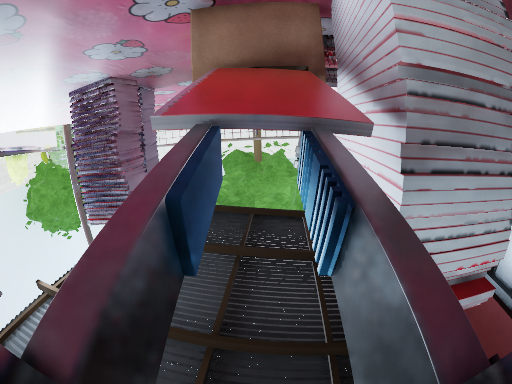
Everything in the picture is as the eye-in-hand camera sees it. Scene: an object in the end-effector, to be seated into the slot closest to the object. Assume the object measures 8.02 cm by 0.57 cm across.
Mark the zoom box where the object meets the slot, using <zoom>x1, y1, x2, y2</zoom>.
<zoom>190, 0, 390, 200</zoom>
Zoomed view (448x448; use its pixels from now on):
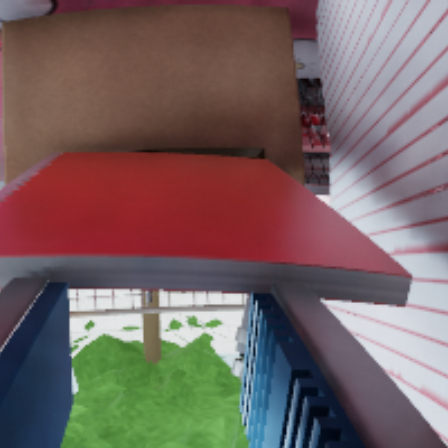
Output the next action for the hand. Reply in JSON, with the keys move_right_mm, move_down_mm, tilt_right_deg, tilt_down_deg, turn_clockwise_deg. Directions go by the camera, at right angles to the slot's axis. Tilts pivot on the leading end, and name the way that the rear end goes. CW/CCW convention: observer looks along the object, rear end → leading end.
{"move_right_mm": -1.6, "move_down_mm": -0.5, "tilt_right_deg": 0, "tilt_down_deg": -20, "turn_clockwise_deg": -5}
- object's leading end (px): [159, 160]
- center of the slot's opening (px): [155, 160]
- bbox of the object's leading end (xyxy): [51, 153, 267, 173]
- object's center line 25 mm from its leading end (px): [159, 170]
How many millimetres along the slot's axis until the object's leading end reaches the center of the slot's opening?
Unclear when looking along the axis: roughly 0 to 21 mm. A side view would settle it.
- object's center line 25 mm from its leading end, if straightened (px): [160, 144]
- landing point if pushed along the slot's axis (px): [159, 162]
